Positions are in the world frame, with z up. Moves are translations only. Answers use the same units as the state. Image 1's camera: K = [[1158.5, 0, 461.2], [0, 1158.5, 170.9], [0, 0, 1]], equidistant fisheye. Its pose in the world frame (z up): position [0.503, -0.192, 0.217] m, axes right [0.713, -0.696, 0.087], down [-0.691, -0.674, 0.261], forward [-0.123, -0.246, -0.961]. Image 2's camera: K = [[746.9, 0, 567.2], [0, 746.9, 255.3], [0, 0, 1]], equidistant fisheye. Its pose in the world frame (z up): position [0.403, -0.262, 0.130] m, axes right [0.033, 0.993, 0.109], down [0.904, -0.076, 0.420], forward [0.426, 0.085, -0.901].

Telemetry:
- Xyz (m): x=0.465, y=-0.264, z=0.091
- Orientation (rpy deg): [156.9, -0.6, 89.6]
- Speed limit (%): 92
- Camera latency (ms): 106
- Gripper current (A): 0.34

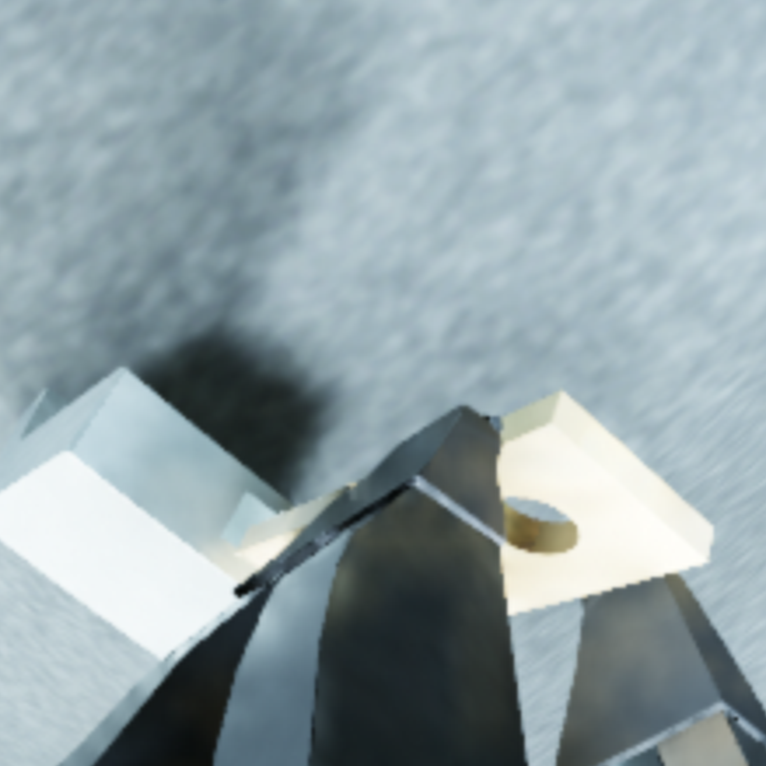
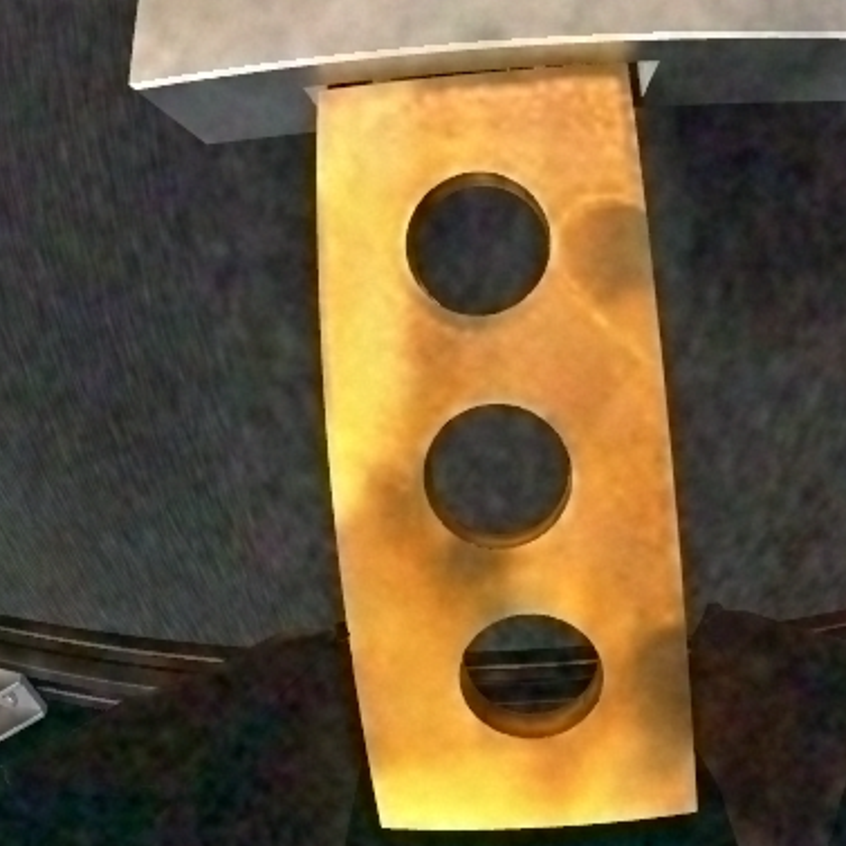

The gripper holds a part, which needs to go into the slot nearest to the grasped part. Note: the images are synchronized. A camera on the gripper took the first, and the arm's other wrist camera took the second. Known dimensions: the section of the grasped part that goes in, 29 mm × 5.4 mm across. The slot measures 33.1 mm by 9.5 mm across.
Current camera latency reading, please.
106 ms

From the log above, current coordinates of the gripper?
x=0.465, y=-0.264, z=0.091

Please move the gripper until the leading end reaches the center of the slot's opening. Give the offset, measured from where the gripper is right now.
x=0.001, y=0.001, z=-0.003

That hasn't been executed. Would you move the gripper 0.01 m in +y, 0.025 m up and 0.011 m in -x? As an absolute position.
x=0.454, y=-0.254, z=0.116
